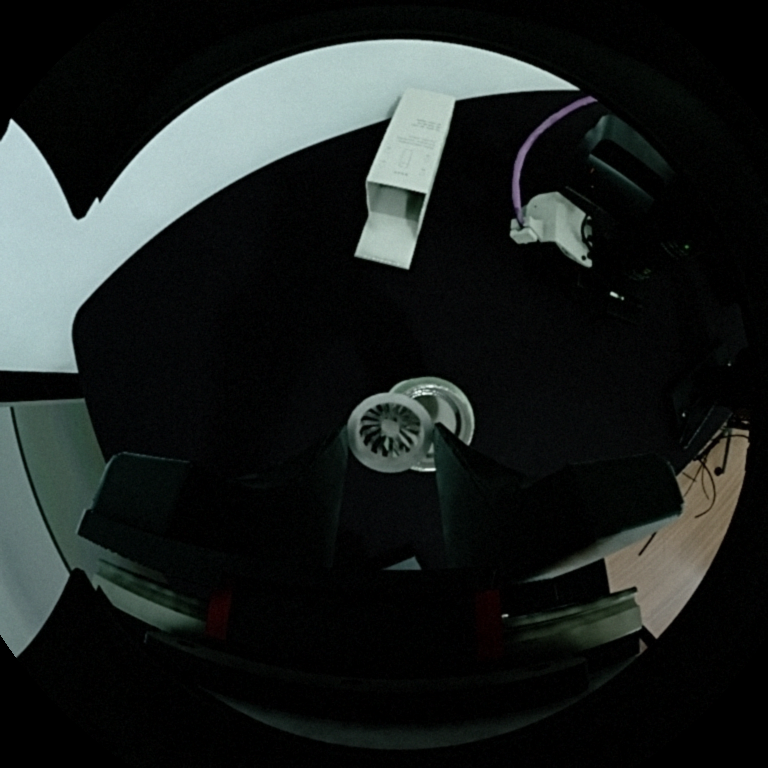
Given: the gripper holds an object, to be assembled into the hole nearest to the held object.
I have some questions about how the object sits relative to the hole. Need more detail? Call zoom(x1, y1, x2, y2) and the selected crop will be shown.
zoom(220, 240, 530, 550)
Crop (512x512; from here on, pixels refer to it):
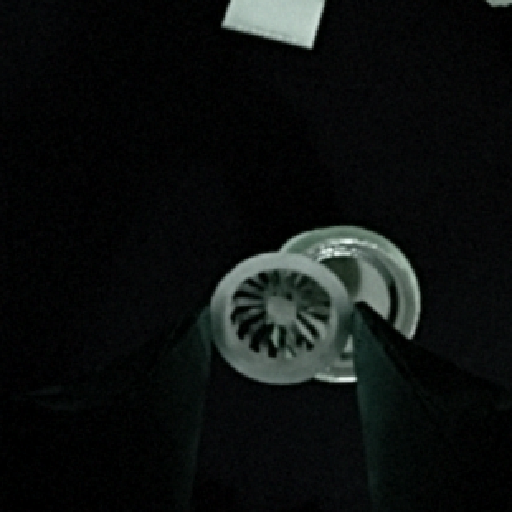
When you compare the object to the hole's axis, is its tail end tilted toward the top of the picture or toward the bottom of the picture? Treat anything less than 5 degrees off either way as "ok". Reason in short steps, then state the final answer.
Leading end at [282, 300]
10 mm back along its center line: [281, 313]
If it were straight, that would be at [282, 304]
The difference has a component of 8.7 px toward the bottom of the picture
At about 3.25 px/mm, that's 8.7 / 3.25 = 2.7 mm
Its tail end leans asin(2.7 / 10) = 16° that way, so its leading end points toward the top of the picture
Answer: Down
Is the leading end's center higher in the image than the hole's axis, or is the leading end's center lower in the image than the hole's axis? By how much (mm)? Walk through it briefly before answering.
Leading end at [282, 300], hole at [348, 311]
Gap along the axis ≈ 13.2 mm
Pushed straight in, it lands at [282, 296]
Its miss has a component of 15.8 px toward the top of the picture
Scale that way ≈ 2.84 px/mm
Offset = 15.8 / 2.84 = 5.6 mm
Answer: 5.6 mm higher
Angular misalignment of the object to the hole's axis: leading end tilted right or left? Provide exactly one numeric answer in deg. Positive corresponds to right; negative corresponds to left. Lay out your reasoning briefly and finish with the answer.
Leading end at [282, 300]
10 mm back along its center line: [281, 313]
If it were straight, that would be at [282, 304]
The difference has a component of 1.0 px left
At about 3.3 px/mm, that's 1.0 / 3.3 = 0.3 mm
Its tail end leans asin(0.3 / 10) = 2° that way, so its leading end points right
Answer: 2
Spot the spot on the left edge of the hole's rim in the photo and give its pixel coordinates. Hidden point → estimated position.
[279, 311]
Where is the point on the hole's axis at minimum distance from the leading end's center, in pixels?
[353, 317]
